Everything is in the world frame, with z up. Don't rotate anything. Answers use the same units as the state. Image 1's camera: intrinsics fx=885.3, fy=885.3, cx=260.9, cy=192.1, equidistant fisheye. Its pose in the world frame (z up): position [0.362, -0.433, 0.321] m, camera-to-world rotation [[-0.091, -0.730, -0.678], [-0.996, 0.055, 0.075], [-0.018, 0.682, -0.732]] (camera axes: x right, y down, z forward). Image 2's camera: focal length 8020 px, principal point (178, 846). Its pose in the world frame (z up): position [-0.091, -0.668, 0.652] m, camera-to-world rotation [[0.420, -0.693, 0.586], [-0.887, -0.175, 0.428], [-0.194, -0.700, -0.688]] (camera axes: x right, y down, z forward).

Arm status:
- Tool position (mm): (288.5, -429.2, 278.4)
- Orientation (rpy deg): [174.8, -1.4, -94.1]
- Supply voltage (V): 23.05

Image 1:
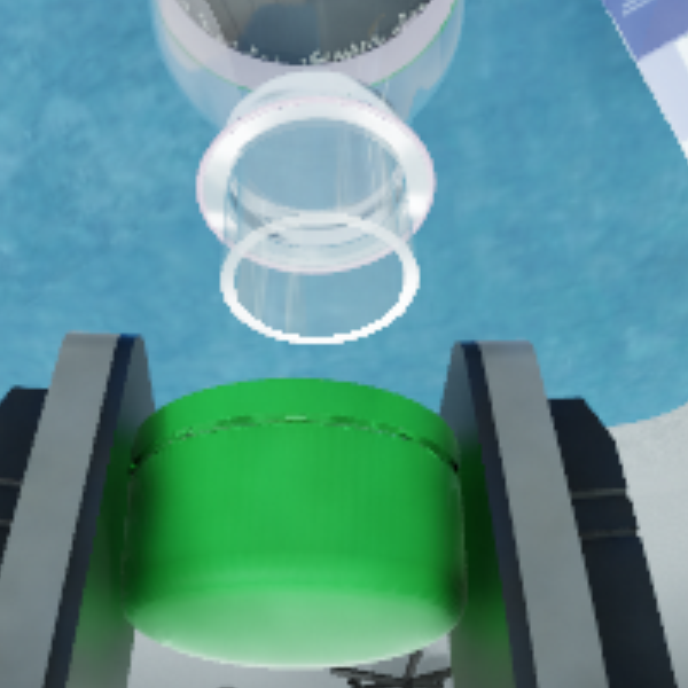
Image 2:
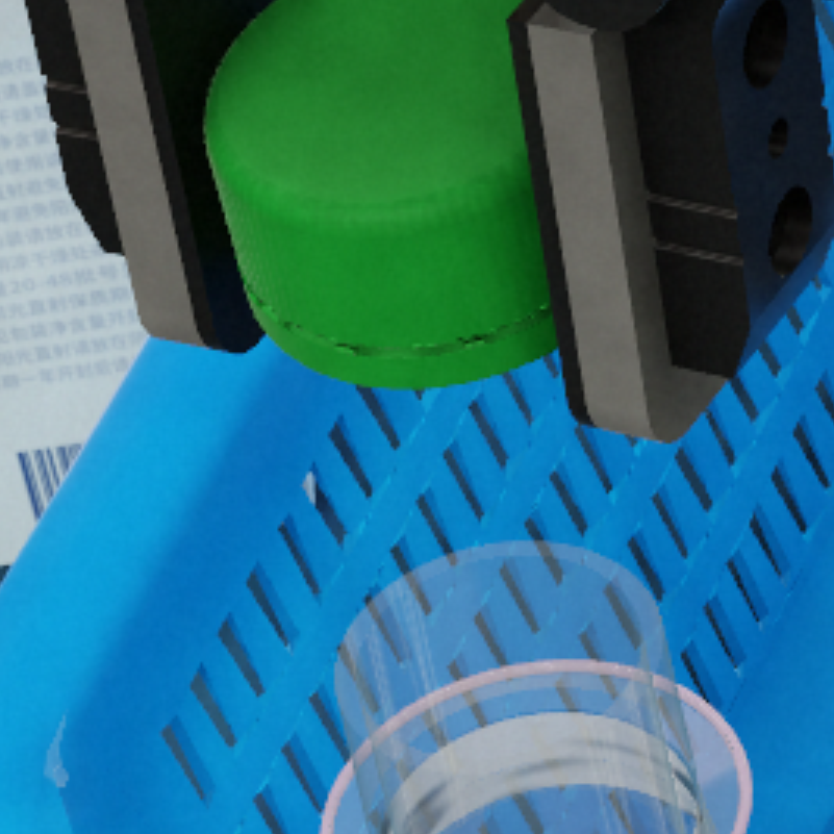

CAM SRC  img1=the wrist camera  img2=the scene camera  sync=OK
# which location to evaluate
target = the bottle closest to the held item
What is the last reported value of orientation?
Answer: [174.8, -1.4, -94.1]
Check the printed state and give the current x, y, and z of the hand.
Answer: (288.5, -429.2, 278.4)
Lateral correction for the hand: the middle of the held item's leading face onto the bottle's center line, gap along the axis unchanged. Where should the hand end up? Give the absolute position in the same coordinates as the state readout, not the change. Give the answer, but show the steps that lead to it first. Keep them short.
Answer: Now at (288.5, -429.2, 278.4)
Move by (-10.6, -2.6, 0.0)
x: 288.5 - 10.6 = 277.9
y: -429.2 - 2.6 = -431.8
z: 278.4 + 0.0 = 278.4
Answer: (277.9, -431.8, 278.4)
